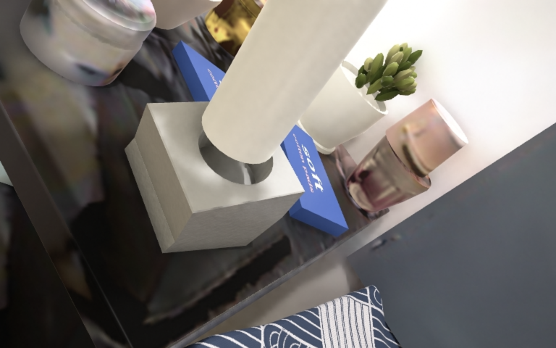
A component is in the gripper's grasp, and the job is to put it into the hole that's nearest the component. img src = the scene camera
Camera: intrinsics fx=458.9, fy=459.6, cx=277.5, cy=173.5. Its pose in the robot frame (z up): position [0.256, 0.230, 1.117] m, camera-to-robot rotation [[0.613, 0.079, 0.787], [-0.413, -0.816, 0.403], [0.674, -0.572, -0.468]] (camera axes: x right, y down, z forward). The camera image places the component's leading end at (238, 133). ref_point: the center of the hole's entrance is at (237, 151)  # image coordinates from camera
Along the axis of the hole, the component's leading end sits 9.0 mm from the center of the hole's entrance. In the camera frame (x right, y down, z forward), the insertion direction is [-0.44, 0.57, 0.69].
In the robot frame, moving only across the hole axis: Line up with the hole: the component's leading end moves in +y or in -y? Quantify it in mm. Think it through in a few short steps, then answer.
Move right ≈ 4.1 mm, along [0.64, -0.73, 0.22]
Move away from the camera ≈ -3.0 mm, along [0.69, 0.68, 0.23]
y: 4.1 × -0.73 + -3.0 × 0.68 = -5.0 mm
Final answer: 5.0 mm -y
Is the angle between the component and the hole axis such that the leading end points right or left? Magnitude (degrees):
1° left
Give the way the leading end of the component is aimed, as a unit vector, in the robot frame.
[0.23, -0.06, -0.97]
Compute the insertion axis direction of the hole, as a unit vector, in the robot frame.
[0.32, 0.00, -0.95]
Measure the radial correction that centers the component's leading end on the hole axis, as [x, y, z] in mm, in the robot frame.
[0.5, -5.1, 0.2]
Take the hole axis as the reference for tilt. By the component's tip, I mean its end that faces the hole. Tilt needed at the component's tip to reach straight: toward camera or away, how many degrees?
Away, 6°
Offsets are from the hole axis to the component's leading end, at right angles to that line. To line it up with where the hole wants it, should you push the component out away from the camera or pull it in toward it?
Pull in
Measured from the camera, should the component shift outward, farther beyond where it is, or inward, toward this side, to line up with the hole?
Inward
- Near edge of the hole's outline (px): (221, 176)
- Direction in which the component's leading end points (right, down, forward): [-0.49, 0.62, 0.61]
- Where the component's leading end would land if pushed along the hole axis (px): (232, 143)
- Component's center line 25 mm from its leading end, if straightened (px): (258, 100)
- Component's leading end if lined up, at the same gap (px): (243, 140)
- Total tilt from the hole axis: 6°
